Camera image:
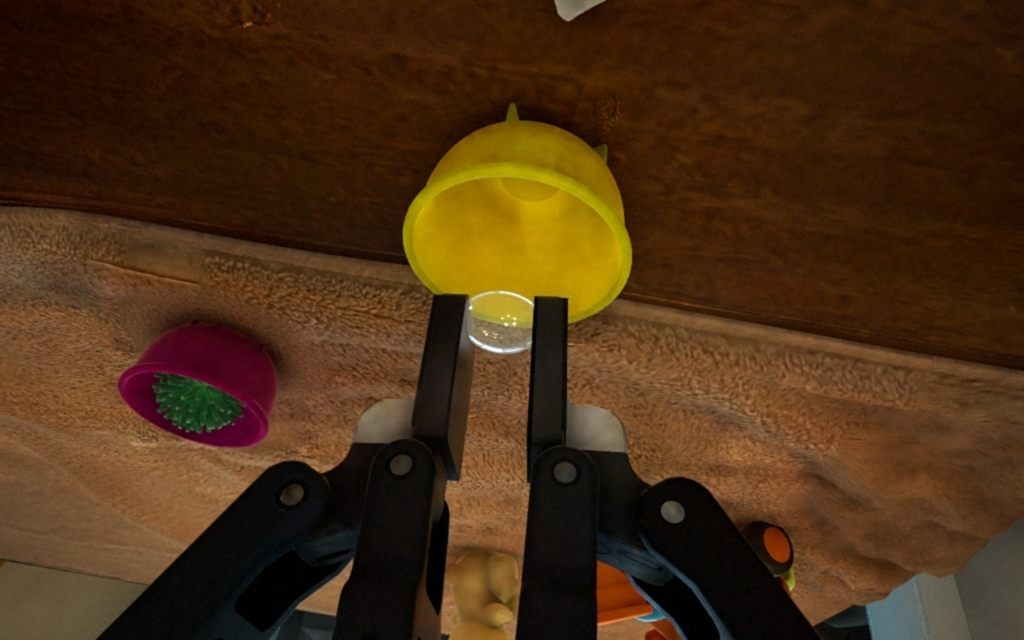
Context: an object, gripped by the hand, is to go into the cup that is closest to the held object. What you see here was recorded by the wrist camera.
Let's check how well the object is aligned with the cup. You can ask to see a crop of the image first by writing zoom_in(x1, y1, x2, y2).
zoom_in(170, 30, 630, 490)
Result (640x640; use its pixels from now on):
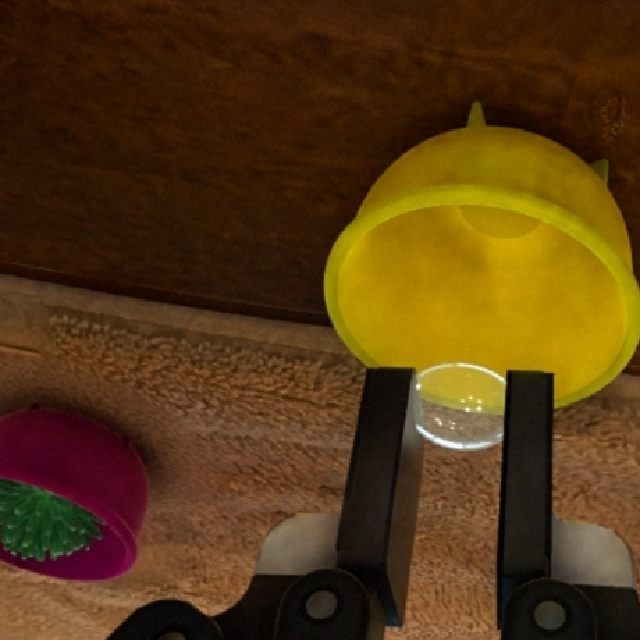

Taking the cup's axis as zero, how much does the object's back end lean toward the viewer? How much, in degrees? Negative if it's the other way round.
+3

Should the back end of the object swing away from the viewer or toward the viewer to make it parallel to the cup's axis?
Away

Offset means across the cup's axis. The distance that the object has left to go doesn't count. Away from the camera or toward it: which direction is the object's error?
Toward the camera.

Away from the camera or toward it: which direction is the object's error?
Toward the camera.

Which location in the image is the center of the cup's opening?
(479, 320)

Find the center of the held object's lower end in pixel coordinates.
(463, 394)

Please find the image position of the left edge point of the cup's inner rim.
(335, 292)

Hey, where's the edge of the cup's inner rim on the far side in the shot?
(463, 405)

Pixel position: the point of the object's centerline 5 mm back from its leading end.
(461, 417)

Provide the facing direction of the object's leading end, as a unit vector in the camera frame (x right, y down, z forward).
[0.06, -0.77, 0.64]

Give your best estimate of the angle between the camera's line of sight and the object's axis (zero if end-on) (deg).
50 degrees

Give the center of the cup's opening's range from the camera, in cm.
16.6 cm

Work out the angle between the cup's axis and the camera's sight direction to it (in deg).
48 degrees

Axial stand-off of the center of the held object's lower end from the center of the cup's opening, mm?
21.5 mm

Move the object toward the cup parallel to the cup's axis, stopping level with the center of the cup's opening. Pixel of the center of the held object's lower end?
(480, 301)
